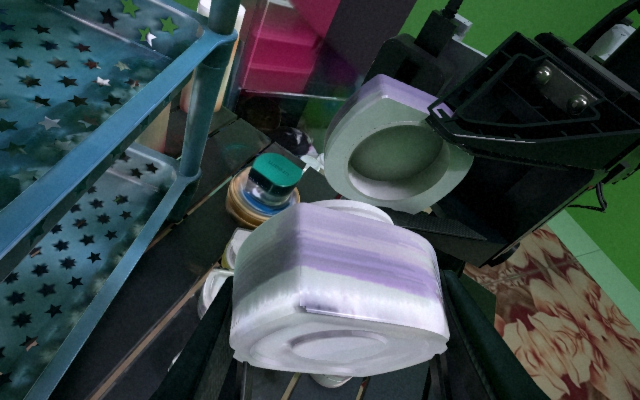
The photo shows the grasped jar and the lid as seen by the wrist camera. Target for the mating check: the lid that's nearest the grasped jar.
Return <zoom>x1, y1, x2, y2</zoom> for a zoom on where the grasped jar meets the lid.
<zoom>90, 0, 480, 390</zoom>
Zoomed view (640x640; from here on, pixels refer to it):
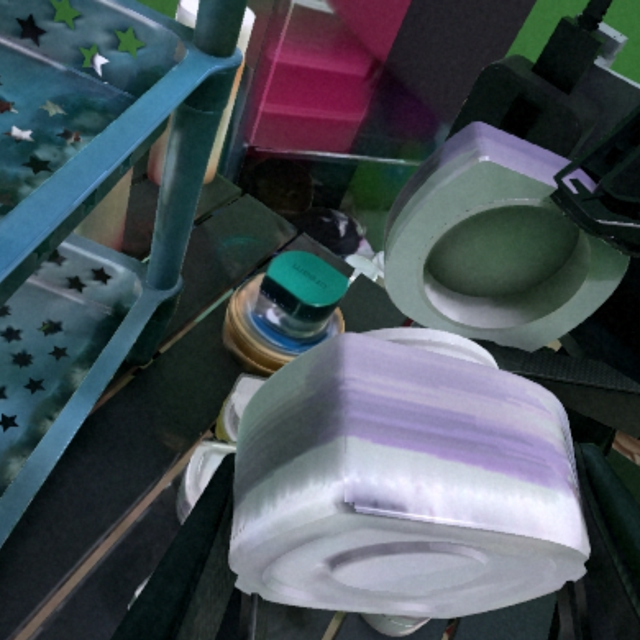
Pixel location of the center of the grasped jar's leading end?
(400, 385)
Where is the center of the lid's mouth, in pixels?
(505, 273)
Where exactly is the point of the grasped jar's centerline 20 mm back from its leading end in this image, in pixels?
(405, 492)
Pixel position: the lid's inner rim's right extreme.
(592, 261)
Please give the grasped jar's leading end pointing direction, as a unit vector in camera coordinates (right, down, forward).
[-0.02, -0.81, 0.59]
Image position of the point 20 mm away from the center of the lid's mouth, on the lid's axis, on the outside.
(520, 339)
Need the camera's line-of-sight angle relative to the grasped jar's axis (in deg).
59
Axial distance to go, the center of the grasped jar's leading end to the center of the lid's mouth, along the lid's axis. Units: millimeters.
36.8 mm
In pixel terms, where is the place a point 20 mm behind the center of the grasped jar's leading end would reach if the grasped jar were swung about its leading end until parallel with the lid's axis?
(404, 487)
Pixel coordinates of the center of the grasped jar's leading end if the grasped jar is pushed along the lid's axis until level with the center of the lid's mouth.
(393, 251)
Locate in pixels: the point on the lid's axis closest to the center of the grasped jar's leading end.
(535, 406)
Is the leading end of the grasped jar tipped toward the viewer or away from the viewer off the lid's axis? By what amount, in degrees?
6° toward
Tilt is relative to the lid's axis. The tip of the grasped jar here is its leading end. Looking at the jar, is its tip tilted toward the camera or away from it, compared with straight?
toward
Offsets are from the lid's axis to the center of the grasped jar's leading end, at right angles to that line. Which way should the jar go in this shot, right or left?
It should go right.
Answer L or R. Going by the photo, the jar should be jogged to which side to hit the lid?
R
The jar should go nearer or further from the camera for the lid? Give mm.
Further, 11.6 mm.
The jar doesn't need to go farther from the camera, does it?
Yes, it does.
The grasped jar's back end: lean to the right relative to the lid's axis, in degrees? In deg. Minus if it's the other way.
-1
